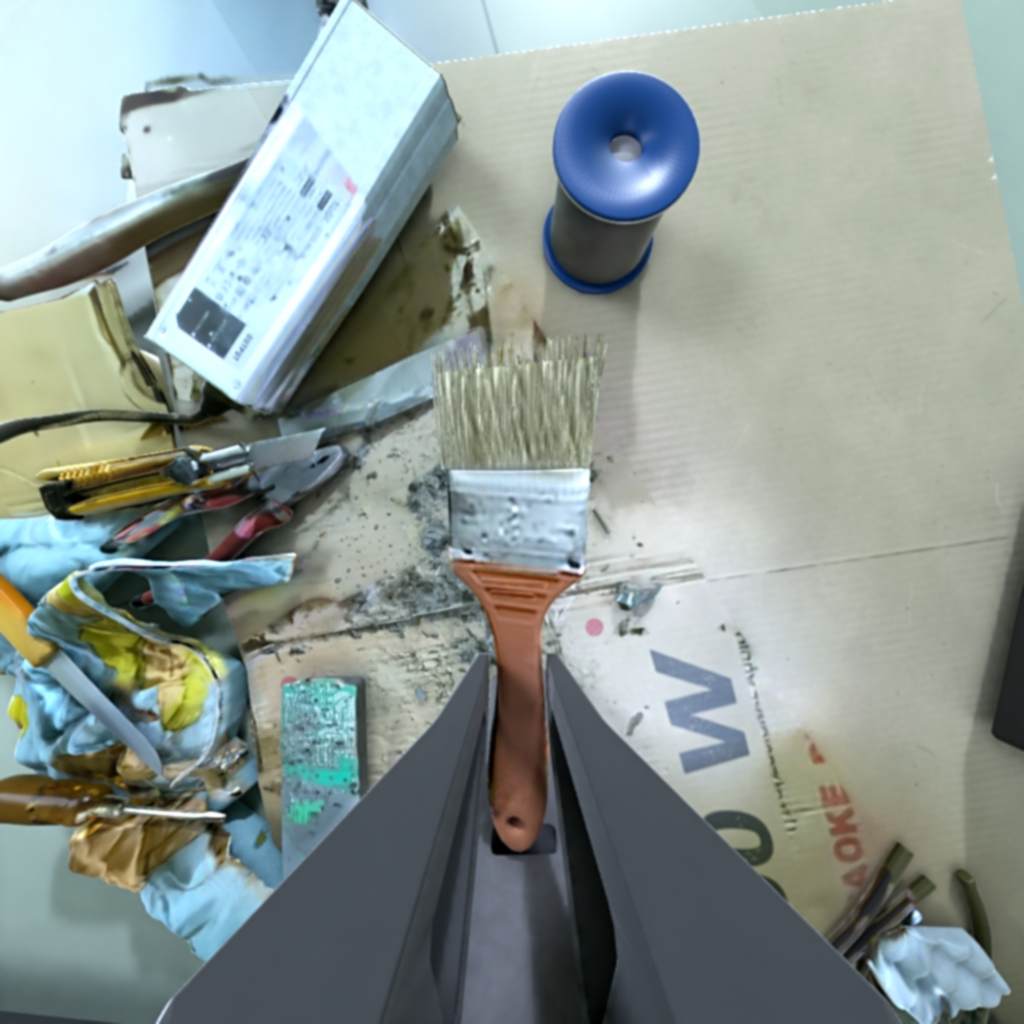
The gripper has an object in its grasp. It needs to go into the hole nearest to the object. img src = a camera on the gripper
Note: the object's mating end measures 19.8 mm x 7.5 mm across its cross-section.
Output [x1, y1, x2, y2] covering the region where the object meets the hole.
[310, 520, 700, 910]
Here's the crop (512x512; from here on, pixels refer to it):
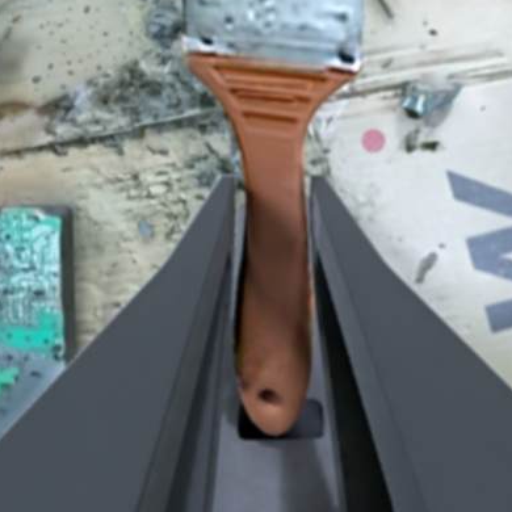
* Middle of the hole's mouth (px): (280, 418)
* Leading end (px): (273, 421)
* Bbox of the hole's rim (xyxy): [237, 398, 325, 440]
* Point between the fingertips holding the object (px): (272, 195)
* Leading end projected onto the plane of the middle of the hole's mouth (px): (273, 438)
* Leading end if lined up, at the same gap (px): (280, 402)
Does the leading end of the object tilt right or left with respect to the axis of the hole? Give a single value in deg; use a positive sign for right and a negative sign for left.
-1
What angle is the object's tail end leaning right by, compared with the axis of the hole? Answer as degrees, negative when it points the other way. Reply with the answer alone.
1
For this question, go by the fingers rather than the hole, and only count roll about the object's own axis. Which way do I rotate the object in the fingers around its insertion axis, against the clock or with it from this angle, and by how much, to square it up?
Against the clock, 12°
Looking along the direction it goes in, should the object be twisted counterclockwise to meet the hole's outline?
Yes.
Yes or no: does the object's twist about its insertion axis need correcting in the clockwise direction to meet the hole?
No
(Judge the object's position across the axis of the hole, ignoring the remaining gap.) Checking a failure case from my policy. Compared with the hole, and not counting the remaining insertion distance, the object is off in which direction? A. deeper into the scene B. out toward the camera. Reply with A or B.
B
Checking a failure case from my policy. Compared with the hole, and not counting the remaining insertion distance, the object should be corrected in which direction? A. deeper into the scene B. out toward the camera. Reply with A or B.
A
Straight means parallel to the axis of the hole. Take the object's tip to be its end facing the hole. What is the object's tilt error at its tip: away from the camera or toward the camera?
The tip is off by 10° away from the camera.
